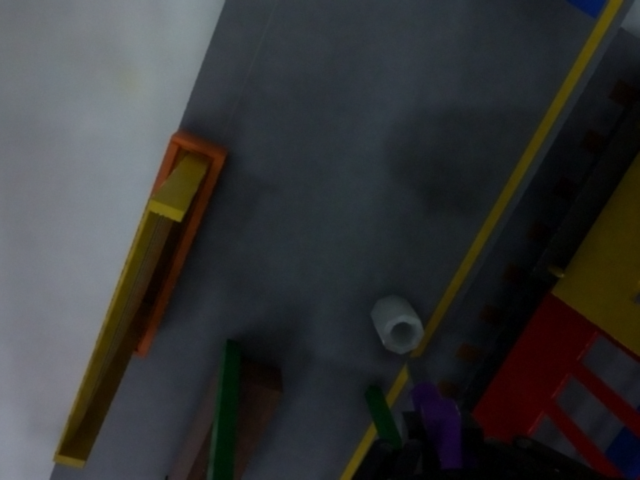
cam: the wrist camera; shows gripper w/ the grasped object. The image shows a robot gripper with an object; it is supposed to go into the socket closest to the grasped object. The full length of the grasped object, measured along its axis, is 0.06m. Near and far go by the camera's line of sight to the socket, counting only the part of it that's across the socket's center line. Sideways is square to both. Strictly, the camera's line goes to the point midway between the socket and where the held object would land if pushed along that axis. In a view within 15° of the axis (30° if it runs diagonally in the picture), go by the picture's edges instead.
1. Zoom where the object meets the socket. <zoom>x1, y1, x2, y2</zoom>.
<zoom>340, 290, 470, 420</zoom>
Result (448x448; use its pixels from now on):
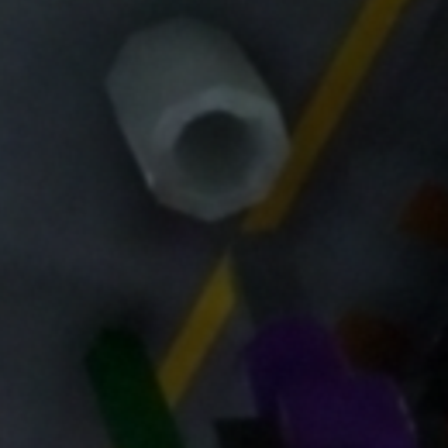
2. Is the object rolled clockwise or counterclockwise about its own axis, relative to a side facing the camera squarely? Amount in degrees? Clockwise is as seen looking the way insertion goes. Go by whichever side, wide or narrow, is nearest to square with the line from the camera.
Clockwise, 12°
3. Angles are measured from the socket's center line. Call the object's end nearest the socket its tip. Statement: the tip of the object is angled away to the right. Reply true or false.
true
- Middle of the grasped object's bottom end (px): [252, 246]
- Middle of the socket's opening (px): [217, 154]
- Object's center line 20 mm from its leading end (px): [283, 337]
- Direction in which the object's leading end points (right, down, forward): [-0.01, -0.33, 0.94]
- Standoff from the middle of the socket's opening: 24.0 mm
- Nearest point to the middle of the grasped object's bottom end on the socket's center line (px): [268, 242]
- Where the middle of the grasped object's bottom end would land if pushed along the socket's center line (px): [203, 158]
